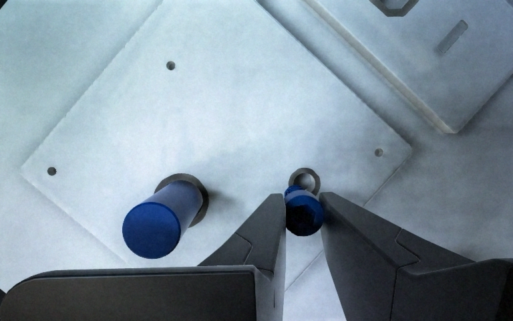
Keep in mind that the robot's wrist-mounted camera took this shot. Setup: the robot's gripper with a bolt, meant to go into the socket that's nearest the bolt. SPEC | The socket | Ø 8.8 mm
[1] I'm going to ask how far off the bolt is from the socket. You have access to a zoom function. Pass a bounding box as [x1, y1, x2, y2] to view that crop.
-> [240, 160, 340, 260]
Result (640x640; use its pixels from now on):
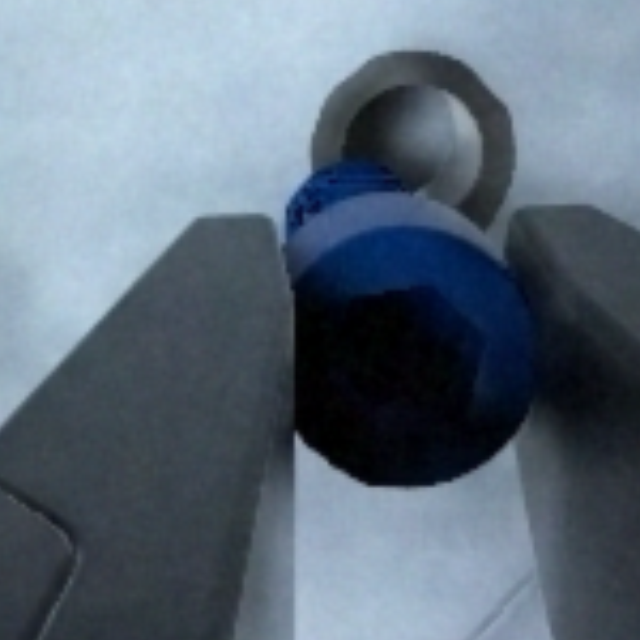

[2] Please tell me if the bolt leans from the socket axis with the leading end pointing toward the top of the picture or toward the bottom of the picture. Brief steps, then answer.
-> Leading end at (352, 225)
20 mm back along its center line: (388, 312)
If it were straight, that would be at (407, 298)
The difference has a component of 14.2 px toward the bottom of the picture
At about 19.33 px/mm, that's 14.2 / 19.33 = 0.7 mm
Its rear end leans asin(0.7 / 20) = 2° that way, so its leading end points toward the top of the picture
Answer: up

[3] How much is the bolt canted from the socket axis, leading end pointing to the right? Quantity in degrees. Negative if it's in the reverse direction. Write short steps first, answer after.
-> Leading end at (352, 225)
20 mm back along its center line: (388, 312)
If it were straight, that would be at (407, 298)
The difference has a component of 18.6 px to the left
At about 19.55 px/mm, that's 18.6 / 19.55 = 1.0 mm
Its rear end leans asin(1.0 / 20) = 3° that way, so its leading end points to the right
Answer: +3

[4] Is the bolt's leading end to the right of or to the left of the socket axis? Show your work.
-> Leading end at (352, 225), socket at (413, 154)
Gap along the axis ≈ 3.9 mm
Pushed straight in, it lands at (343, 214)
Its miss has a component of 69.5 px to the left
Scale that way ≈ 16.1 px/mm
Offset = 69.5 / 16.1 = 4.3 mm
Answer: left

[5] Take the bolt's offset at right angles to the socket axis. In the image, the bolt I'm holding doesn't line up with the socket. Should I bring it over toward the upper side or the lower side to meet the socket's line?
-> upper

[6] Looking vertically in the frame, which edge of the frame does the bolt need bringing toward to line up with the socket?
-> The top edge
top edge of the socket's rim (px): (414, 83)
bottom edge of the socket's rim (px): (412, 225)
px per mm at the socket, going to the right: 16.1
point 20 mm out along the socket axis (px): (477, 212)
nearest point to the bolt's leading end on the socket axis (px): (424, 164)
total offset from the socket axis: 5.7 mm
